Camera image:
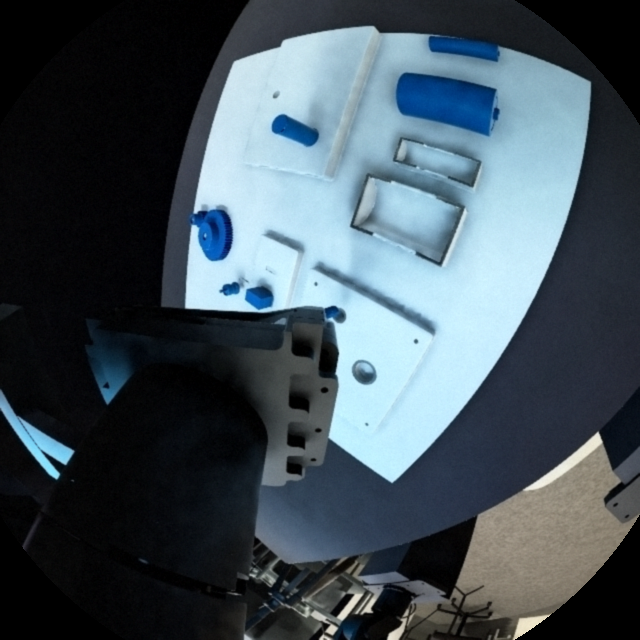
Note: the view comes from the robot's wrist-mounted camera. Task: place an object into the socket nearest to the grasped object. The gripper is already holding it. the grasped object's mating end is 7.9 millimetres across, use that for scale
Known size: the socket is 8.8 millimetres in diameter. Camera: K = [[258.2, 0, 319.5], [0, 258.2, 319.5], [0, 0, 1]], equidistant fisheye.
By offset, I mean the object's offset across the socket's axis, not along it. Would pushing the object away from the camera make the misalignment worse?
No
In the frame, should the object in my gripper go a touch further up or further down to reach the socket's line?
down
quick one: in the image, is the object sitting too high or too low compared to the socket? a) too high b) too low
a
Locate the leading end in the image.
(334, 310)
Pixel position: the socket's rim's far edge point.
(334, 317)
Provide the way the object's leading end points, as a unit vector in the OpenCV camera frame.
[0.67, -0.25, 0.69]
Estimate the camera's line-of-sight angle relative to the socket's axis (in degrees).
35°
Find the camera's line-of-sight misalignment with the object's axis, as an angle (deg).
42°
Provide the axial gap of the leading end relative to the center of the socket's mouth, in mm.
11 mm
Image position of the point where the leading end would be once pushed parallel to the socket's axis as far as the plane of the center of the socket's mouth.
(342, 307)
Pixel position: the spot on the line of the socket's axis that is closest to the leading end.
(331, 318)
